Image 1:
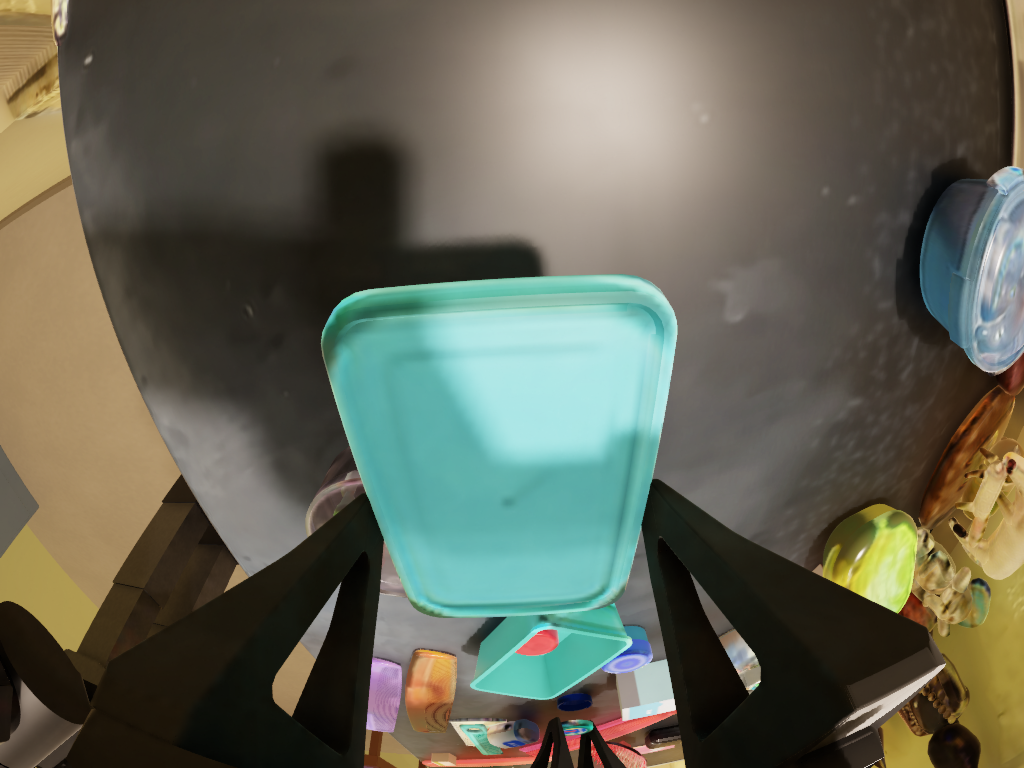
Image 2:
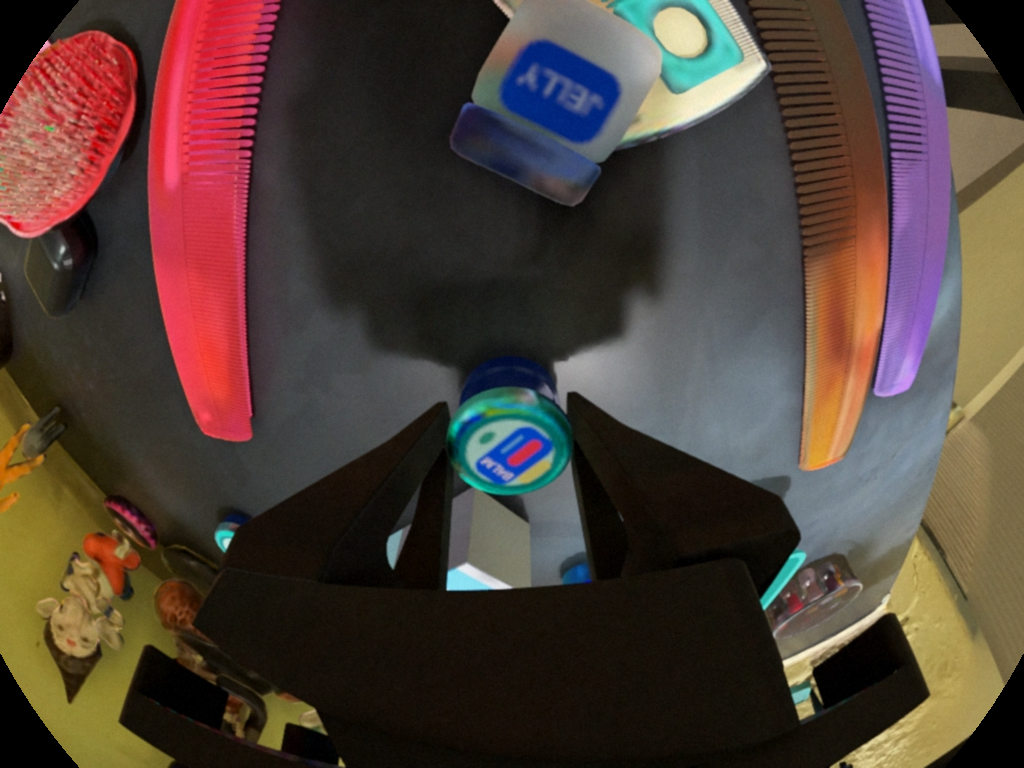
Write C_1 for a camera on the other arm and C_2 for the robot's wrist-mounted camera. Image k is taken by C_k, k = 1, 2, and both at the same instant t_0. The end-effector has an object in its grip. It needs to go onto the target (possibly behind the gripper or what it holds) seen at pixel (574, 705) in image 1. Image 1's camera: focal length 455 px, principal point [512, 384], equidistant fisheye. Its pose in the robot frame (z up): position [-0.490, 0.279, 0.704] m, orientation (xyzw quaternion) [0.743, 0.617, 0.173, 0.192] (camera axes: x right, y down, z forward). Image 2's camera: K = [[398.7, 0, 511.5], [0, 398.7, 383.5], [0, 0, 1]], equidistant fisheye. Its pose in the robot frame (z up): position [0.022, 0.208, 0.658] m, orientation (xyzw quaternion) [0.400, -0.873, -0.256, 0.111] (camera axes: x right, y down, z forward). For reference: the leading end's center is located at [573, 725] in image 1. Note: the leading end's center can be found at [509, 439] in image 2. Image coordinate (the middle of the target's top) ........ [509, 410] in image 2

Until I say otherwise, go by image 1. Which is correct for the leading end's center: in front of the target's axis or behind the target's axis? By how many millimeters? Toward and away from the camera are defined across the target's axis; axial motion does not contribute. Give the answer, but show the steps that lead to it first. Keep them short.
Image 1: leading end at [573, 725], target at [574, 705]
Image 2: leading end at [509, 439], target at [509, 410]
Let g be the gap along the axis, d the offset away from image 1's camera, and s the offset to the right in image 1
s ≈ -2.9 mm
In image 1 it looks 20.1 mm out along the axis: 0.95 g + 0.32 d = 20.1
In image 2 it looks 8.6 mm out along the axis: 0.59 g - 0.62 d + 0.52 s = 8.6
Solving: g = 20.2 mm, d = 2.9 mm
Answer: Behind, 2.9 mm

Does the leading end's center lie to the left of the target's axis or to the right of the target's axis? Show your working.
Leading end at [573, 725], target at [574, 705]
Gap along the axis ≈ 20.2 mm
Pushed straight on, it lands at [571, 707]
Its miss has a component of 3.0 px to the left
Scale that way ≈ 1.03 px/mm
Offset = 3.0 / 1.03 = 2.9 mm
Answer: Left

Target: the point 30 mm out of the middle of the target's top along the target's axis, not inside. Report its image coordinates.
[577, 733]

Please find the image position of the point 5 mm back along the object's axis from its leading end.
[574, 729]

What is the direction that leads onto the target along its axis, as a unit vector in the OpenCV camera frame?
[-0.02, -0.50, 0.87]

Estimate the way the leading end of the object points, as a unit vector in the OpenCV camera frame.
[0.01, -0.50, 0.87]

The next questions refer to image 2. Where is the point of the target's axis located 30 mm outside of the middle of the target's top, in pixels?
[507, 473]

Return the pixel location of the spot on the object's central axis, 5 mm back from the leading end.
[510, 450]

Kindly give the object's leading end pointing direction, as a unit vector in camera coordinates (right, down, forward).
[-0.02, -0.53, 0.85]

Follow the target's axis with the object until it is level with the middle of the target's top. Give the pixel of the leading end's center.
[510, 400]
